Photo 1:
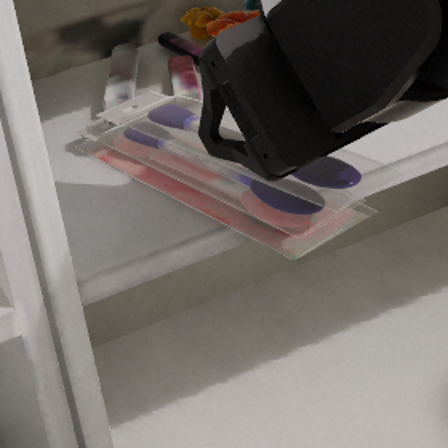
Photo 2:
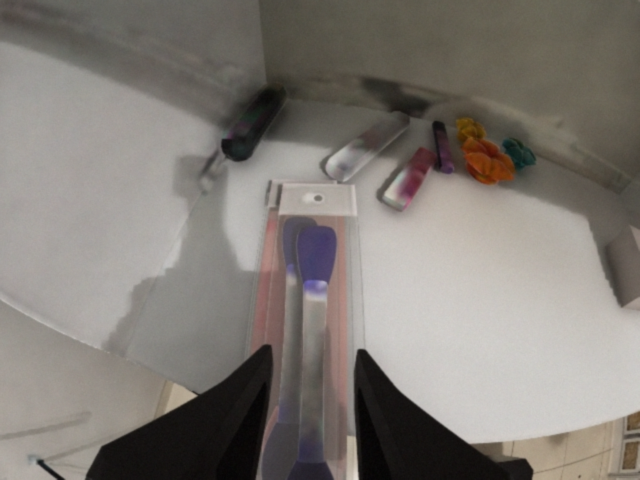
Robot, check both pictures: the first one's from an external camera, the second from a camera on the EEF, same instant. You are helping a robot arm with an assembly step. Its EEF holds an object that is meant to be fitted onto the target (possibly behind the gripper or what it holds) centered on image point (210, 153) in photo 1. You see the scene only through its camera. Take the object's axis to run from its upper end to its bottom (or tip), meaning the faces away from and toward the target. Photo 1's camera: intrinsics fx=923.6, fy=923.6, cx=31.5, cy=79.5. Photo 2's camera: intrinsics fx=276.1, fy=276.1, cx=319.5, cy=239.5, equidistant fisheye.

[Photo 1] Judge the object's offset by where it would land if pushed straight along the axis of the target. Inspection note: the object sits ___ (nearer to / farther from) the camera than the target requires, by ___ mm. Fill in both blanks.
Farther from, 5.4 mm

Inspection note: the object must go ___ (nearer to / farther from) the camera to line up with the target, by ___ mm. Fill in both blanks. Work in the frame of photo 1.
Nearer to, 5.4 mm

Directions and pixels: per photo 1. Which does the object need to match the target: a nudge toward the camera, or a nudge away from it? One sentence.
It needs a nudge toward the camera.

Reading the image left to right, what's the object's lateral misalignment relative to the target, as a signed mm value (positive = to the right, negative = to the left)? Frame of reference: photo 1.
+8.5 mm

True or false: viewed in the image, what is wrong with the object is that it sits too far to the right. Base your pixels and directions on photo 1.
True

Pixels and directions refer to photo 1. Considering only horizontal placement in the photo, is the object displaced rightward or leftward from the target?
It's displaced rightward.
